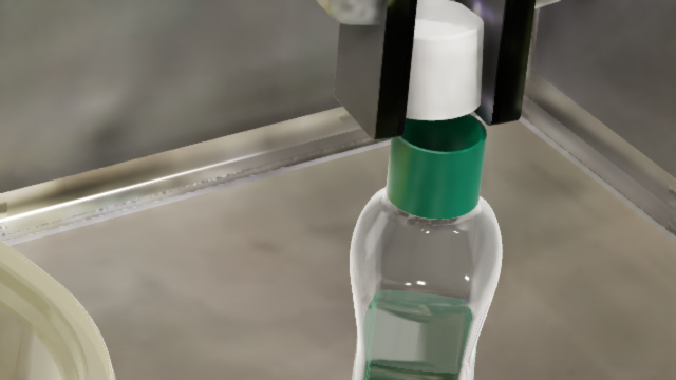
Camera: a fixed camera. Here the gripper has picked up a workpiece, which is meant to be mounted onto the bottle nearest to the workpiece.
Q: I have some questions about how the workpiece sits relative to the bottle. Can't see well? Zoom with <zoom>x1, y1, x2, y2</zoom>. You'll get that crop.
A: <zoom>330, 0, 550, 220</zoom>
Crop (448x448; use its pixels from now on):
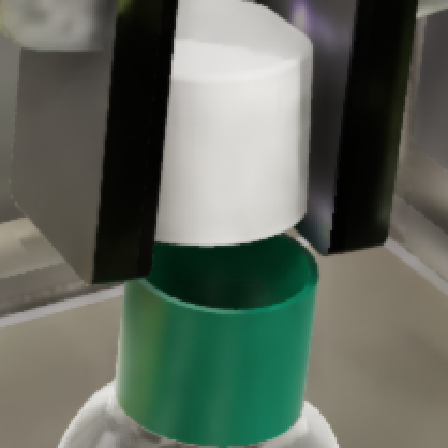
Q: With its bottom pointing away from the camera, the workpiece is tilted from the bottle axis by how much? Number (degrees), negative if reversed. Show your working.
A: Bottom at [198, 202]
10 mm back along its center line: [200, 113]
If it were straight, that would be at [206, 118]
The difference has a component of 5.0 px away from the camera
At about 4.65 px/mm, that's 5.0 / 4.65 = 1.1 mm
Its top leans asin(1.1 / 10) = 6° that way, so its bottom points toward the camera
Answer: -6
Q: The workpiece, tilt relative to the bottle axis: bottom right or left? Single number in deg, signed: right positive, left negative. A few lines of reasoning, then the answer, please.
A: Bottom at [198, 202]
10 mm back along its center line: [200, 113]
If it were straight, that would be at [206, 118]
The difference has a component of 6.3 px left
At about 9.68 px/mm, that's 6.3 / 9.68 = 0.7 mm
Its top leans asin(0.7 / 10) = 4° that way, so its bottom points right
Answer: 4
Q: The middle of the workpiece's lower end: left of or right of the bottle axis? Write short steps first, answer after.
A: Bottom at [198, 202], bottle at [222, 264]
Gap along the axis ≈ 7.0 mm
Pushed straight on, it lands at [192, 260]
Its miss has a component of 31.1 px left
Scale that way ≈ 9.54 px/mm
Offset = 31.1 / 9.54 = 3.3 mm
Answer: left
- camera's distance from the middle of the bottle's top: 57.9 cm
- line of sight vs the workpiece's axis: 67°
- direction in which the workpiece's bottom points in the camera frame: [-0.02, 0.91, 0.42]
